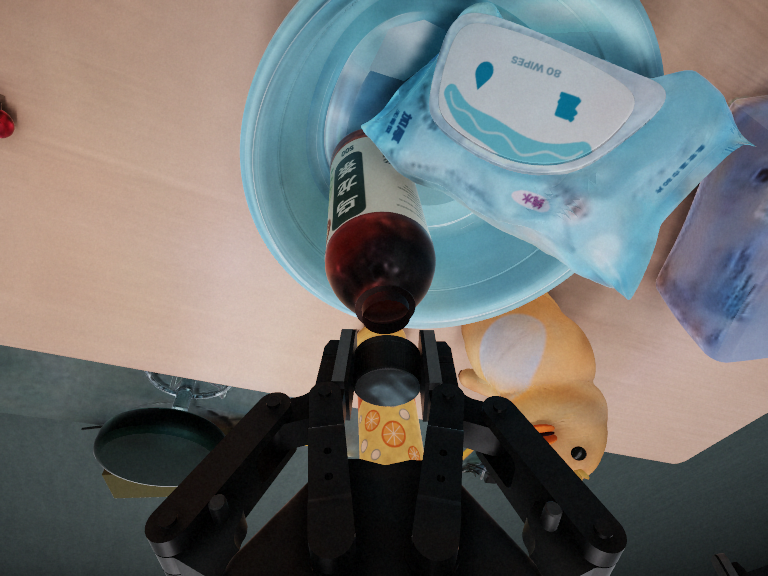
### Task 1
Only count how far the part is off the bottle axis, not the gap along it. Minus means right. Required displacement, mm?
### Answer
-1.7 mm
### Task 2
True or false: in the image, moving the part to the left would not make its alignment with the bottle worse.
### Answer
False
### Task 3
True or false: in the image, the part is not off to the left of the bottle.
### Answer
False
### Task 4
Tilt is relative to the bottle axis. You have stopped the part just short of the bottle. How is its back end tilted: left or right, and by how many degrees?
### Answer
Left, 5°
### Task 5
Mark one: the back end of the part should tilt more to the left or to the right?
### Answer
right
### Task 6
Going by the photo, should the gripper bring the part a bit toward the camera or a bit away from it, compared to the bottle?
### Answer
A bit away from the camera, 1.8 mm.
